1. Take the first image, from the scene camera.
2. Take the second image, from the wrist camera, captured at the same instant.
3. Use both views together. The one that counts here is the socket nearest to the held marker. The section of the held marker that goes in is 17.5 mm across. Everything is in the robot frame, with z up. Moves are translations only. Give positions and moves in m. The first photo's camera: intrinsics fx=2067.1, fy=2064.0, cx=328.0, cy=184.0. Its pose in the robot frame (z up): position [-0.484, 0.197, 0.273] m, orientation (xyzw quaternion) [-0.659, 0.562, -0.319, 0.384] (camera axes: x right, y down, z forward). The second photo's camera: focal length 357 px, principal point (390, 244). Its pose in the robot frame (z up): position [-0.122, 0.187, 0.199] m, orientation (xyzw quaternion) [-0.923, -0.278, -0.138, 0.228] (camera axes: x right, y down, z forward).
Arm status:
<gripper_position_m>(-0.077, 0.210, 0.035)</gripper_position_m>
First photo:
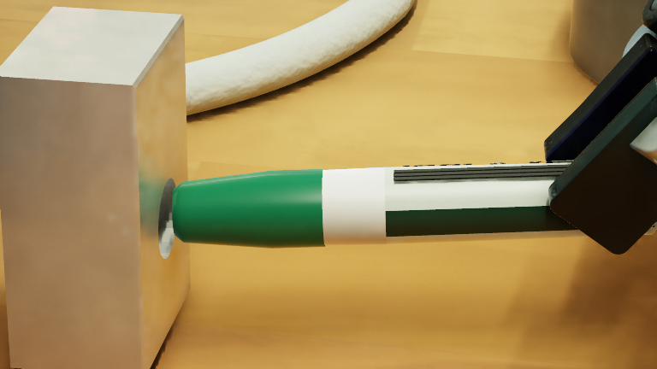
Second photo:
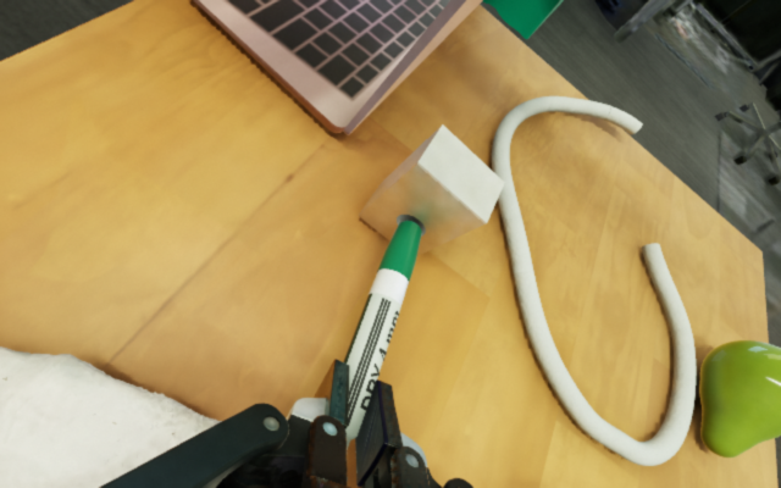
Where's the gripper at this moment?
(-0.077, 0.210, 0.035)
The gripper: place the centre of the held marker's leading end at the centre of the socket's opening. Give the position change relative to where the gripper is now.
(0.000, 0.002, -0.002)
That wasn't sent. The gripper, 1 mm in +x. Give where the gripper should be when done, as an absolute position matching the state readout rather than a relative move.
(-0.076, 0.210, 0.035)
